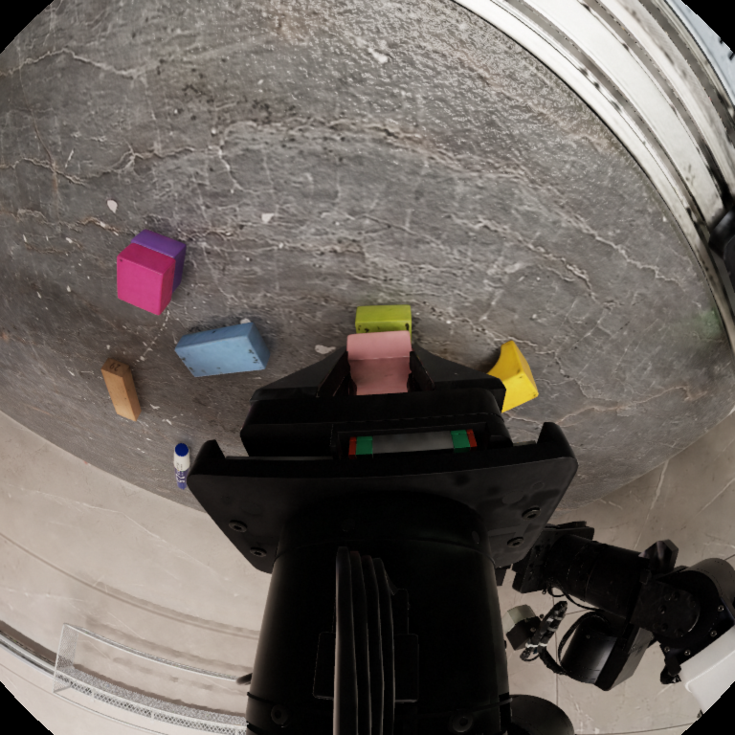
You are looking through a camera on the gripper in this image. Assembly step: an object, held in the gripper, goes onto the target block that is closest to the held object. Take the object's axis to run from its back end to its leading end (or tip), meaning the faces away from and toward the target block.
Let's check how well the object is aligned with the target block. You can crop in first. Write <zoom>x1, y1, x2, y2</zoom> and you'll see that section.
<zoom>250, 220, 450, 420</zoom>
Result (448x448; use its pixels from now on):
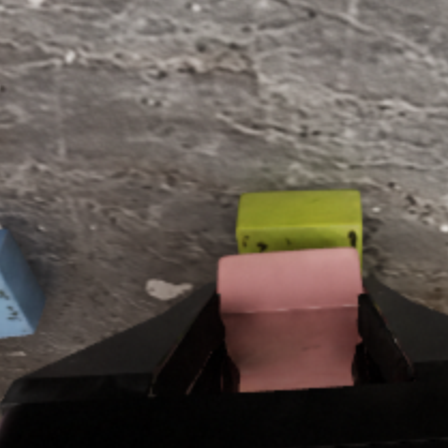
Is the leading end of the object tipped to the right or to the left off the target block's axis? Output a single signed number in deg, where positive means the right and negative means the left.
-4
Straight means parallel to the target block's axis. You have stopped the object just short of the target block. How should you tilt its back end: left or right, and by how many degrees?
Left, 4°
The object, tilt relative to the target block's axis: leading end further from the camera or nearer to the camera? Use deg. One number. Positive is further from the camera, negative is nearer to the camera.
-12
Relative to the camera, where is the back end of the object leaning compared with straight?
Away from the camera
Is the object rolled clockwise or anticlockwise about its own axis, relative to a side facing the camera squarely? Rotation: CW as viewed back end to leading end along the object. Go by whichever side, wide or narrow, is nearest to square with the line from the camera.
Anticlockwise
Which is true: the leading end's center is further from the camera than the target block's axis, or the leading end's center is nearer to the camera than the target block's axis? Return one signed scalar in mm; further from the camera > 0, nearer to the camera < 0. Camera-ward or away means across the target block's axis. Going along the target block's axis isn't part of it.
-9
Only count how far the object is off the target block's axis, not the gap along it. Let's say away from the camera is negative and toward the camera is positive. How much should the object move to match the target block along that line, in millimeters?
-9 mm
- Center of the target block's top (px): (304, 318)
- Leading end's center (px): (295, 324)
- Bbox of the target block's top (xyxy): [233, 224, 362, 392]
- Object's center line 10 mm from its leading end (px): (297, 360)
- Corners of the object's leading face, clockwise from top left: (217, 253), (358, 244), (354, 377), (248, 384)
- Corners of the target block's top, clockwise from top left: (233, 228), (362, 224), (361, 390), (258, 392)
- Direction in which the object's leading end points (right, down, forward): [-0.02, -0.86, 0.52]
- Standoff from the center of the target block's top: 11 mm
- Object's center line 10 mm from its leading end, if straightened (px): (294, 355)
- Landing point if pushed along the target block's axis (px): (296, 293)
